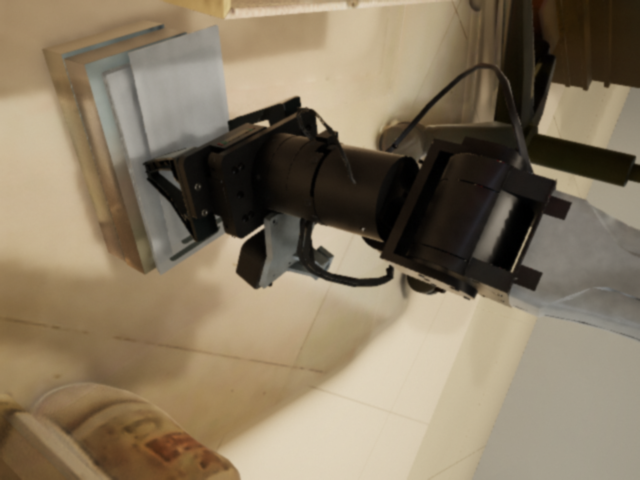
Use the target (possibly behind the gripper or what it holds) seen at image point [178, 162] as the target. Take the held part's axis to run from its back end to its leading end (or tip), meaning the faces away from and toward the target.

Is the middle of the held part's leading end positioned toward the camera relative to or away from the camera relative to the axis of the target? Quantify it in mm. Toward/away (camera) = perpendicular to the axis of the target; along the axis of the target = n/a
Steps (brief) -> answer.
Leading end at [193, 146], target at [178, 162]
Gap along the axis ≈ 4.8 mm
Pushed straight on, it lands at [189, 144]
Its miss has a component of 4.2 px away from the camera
Scale that way ≈ 0.91 px/mm
Offset = 4.2 / 0.91 = 4.6 mm
So: away, 4.6 mm
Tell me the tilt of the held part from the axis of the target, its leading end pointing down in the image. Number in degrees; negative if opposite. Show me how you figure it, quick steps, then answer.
Leading end at [193, 146]
10 mm back along its center line: [201, 149]
If it were straight, that would be at [201, 149]
The difference has a component of 0.4 px down in the image
At about 1.22 px/mm, that's 0.4 / 1.22 = 0.3 mm
Its back end leans asin(0.3 / 10) = 2° that way, so its leading end points up in the image
So: -2
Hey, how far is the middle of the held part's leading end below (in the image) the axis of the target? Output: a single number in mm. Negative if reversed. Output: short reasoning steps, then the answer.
Leading end at [193, 146], target at [178, 162]
Gap along the axis ≈ 4.8 mm
Pushed straight on, it lands at [189, 144]
Its miss has a component of 20.5 px up in the image
Scale that way ≈ 1.2 px/mm
Offset = 20.5 / 1.2 = 17.1 mm
So: -17.1
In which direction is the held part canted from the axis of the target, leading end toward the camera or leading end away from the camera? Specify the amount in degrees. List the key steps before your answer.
If it were straight, the held part would be seen about 44° from end-on
It's seen about 44° from end-on
Its back end leans 44 - 44 = 0°
So: 0°
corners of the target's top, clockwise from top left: [106, 75], [198, 42], [230, 225], [161, 270]
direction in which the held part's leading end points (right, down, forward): [-0.79, -0.36, 0.50]
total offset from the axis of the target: 17.7 mm
